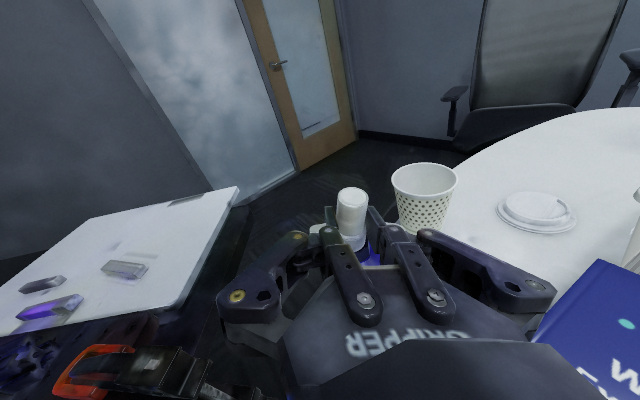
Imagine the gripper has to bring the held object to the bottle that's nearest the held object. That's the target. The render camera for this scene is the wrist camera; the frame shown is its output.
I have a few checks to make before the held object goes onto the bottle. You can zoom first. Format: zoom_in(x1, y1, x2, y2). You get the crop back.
zoom_in(290, 160, 390, 260)
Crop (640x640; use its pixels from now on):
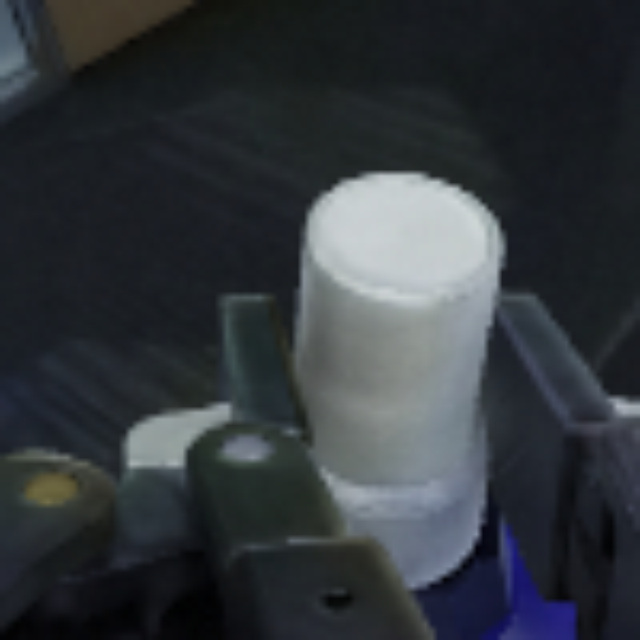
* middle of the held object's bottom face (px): (369, 501)
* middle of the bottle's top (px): (417, 529)
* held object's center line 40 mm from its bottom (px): (398, 278)
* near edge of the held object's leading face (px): (385, 595)
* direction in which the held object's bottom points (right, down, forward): [0.00, 0.75, 0.67]
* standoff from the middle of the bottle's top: 6 mm
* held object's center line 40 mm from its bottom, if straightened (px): (310, 260)
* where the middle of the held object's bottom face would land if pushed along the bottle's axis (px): (376, 532)
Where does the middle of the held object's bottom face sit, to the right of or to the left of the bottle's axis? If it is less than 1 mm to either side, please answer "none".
left
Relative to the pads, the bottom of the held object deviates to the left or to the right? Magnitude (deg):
right, 1.4°
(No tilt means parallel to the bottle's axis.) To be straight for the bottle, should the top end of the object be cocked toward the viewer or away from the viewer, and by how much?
Away from the viewer, 7.7°
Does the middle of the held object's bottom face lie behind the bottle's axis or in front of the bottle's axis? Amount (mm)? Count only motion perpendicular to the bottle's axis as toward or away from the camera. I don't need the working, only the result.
behind, 1 mm
